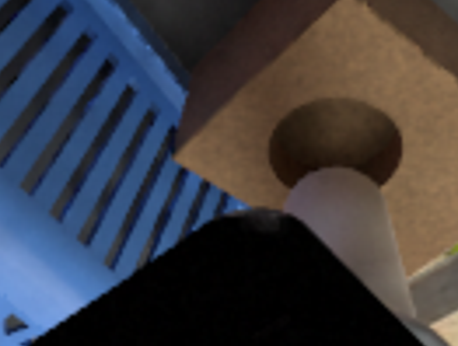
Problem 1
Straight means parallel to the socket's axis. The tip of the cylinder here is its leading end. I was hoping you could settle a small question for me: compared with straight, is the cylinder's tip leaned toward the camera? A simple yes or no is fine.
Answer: No
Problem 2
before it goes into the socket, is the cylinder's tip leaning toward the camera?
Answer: no
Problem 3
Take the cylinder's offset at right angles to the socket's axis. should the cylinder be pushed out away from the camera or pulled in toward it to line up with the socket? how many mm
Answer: pulled in toward the camera, 12 mm
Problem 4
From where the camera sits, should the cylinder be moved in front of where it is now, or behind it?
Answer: in front
